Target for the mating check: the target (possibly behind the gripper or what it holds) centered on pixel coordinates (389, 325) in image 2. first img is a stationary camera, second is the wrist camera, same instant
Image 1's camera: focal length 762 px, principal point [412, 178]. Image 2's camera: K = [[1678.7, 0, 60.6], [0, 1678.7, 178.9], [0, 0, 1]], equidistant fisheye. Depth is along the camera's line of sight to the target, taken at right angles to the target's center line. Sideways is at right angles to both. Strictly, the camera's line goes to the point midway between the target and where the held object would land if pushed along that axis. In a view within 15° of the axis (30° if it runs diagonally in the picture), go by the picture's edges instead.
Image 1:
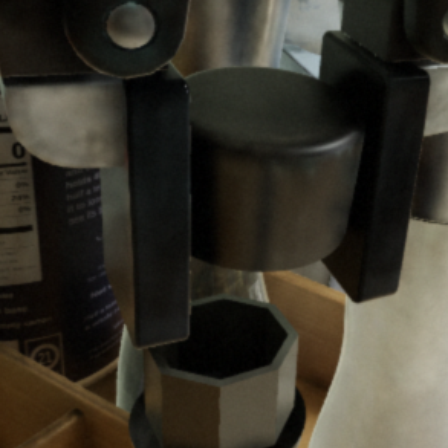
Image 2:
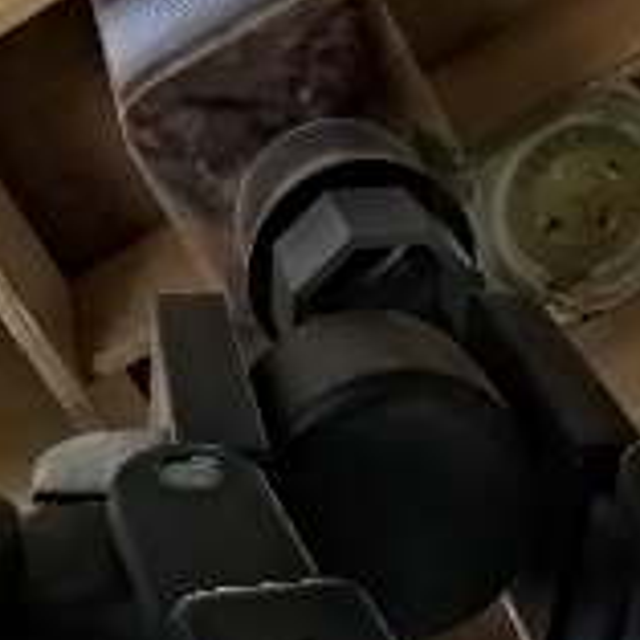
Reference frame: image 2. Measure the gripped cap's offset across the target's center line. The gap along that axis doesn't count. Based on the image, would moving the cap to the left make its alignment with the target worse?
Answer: Yes
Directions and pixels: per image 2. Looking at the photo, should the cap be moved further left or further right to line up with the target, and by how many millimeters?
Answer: Further right, 7.7 mm
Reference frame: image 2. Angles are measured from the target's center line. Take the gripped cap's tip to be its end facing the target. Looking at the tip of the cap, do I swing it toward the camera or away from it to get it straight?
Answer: Toward
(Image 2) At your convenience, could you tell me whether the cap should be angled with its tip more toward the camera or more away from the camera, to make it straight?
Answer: Toward
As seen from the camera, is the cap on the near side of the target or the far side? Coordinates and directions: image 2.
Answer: far
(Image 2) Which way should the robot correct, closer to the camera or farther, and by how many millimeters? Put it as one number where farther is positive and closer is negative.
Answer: -1.1 mm
